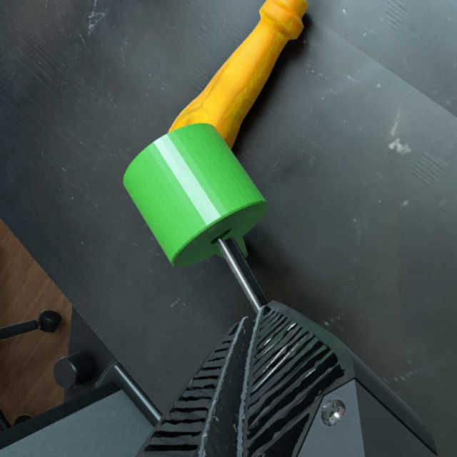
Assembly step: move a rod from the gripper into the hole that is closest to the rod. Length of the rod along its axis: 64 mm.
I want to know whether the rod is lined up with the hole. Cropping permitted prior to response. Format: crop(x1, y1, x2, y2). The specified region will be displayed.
crop(180, 190, 300, 310)
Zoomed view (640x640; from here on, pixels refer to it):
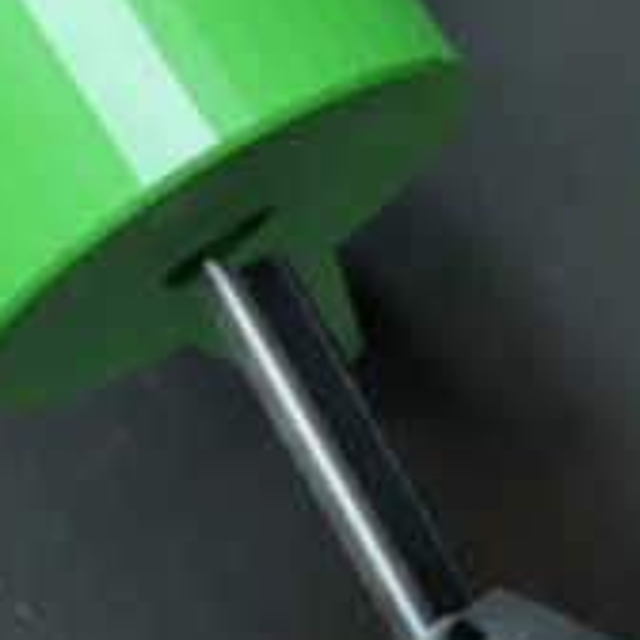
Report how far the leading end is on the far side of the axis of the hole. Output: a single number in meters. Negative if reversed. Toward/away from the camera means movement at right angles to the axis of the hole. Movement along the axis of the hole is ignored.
-0.009
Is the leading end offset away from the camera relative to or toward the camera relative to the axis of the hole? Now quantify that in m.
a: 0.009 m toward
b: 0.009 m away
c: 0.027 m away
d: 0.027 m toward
a
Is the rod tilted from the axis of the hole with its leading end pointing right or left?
right
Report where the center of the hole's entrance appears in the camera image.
x=222, y=248
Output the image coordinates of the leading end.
x=229, y=251
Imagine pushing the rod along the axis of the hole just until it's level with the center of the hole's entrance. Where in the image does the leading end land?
x=204, y=213
